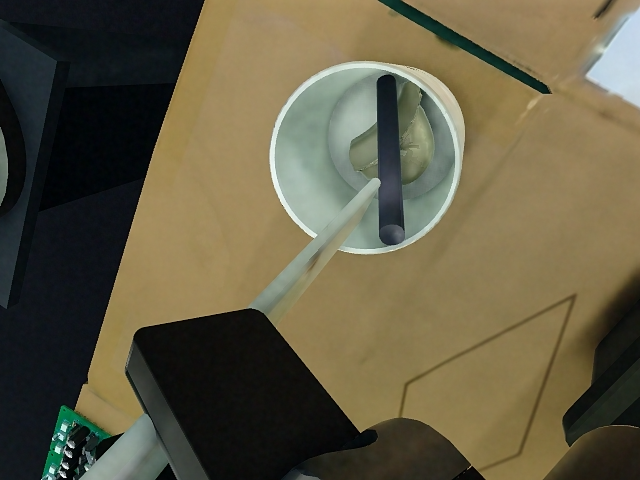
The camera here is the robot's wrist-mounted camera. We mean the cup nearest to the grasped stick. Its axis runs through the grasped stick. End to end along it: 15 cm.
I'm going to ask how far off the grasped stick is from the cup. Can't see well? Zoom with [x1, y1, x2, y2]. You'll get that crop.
[220, 0, 590, 370]
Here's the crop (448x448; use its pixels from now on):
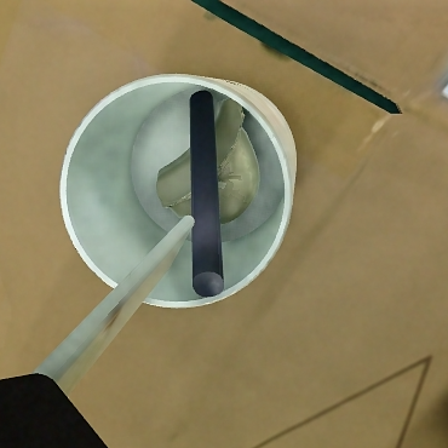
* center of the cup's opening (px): (168, 198)
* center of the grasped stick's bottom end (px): (176, 243)
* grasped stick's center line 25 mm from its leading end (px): (155, 266)
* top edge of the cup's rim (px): (171, 77)
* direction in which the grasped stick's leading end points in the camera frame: [0.31, -0.33, 0.89]
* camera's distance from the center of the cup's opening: 20.3 cm
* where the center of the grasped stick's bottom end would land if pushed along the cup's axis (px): (188, 228)
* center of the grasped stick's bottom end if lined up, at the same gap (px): (153, 210)
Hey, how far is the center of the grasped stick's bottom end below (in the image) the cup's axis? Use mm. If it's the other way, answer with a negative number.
10
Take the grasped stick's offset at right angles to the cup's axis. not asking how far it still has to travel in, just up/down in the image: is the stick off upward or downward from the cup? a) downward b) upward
a
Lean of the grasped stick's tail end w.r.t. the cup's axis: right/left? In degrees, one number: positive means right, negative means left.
-1
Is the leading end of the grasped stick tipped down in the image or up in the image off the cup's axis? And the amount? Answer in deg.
0°
